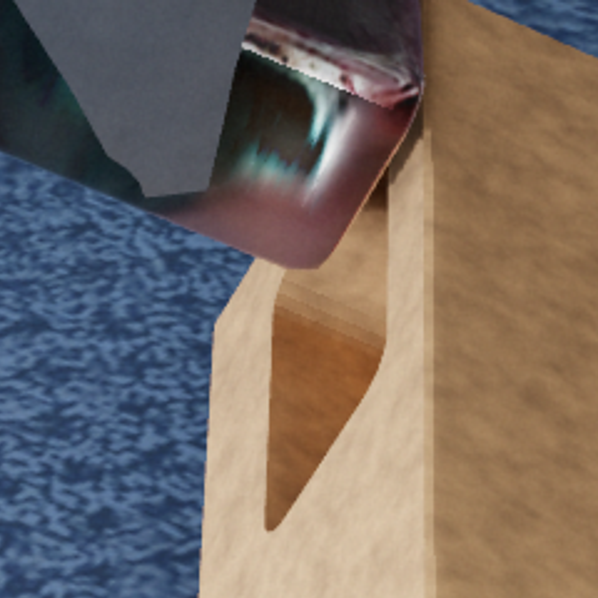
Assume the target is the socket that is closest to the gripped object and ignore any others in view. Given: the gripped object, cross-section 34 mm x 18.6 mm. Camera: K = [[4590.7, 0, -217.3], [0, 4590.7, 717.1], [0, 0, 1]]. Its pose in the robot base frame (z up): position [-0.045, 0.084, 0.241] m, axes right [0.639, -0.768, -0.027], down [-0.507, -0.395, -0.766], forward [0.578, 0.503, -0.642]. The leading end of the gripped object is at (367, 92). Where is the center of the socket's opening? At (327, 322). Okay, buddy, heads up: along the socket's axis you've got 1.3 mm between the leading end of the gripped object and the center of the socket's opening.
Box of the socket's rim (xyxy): [263, 103, 388, 551]
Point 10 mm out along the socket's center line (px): (210, 272)
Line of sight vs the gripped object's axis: 75.2°
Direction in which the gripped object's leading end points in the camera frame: [0.92, 0.35, 0.19]
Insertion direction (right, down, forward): [0.91, 0.37, 0.18]
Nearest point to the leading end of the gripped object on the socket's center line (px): (312, 316)
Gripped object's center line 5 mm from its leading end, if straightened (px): (310, 67)
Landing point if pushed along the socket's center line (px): (382, 99)
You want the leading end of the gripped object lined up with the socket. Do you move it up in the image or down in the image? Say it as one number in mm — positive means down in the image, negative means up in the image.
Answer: +17.4
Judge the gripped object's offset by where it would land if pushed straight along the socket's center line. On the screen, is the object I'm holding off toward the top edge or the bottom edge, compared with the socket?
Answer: top
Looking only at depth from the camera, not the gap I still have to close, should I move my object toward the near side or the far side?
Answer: Toward the near side.
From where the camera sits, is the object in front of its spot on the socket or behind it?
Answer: behind
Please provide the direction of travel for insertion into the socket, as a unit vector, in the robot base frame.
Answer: [0.50, -0.76, -0.42]
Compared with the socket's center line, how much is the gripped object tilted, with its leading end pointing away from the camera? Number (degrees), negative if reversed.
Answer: +0.7
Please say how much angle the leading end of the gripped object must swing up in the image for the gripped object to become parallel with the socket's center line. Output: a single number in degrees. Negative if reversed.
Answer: -0.9
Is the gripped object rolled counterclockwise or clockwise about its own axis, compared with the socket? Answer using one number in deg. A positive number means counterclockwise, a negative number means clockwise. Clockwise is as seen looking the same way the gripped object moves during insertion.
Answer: +2.0
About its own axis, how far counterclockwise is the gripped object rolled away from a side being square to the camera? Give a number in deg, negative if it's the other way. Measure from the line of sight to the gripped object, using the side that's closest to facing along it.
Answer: -27.2
